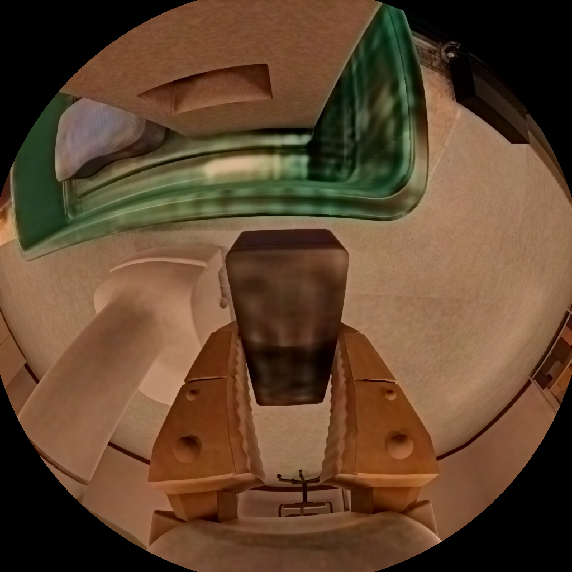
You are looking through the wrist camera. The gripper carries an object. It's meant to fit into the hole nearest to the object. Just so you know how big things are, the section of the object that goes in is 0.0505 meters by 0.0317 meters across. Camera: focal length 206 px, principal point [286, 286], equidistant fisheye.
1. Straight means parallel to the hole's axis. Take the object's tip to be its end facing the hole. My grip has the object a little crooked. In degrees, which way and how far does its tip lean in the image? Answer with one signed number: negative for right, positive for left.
2°

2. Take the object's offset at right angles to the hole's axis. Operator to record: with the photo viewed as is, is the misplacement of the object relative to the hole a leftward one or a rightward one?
Rightward

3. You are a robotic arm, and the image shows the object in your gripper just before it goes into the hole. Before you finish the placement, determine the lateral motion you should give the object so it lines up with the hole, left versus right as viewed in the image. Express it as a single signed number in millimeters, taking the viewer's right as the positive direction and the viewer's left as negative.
-32.6 mm

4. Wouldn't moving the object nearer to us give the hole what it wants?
Yes

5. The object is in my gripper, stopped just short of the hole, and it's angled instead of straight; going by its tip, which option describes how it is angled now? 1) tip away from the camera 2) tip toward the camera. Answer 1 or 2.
2

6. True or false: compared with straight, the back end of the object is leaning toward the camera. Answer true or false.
false
